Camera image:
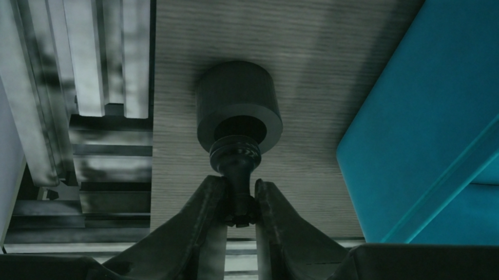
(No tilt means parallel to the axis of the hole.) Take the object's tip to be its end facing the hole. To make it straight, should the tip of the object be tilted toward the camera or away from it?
The tip should be tilted 4° away from the camera.

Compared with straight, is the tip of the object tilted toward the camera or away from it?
The tip is tilted 4° toward the camera.

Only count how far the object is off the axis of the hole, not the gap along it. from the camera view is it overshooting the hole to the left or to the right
to the left

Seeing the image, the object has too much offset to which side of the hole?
The left

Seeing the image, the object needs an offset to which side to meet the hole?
The right

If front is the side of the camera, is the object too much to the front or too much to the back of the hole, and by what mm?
Too much to the front, 0.9 mm.
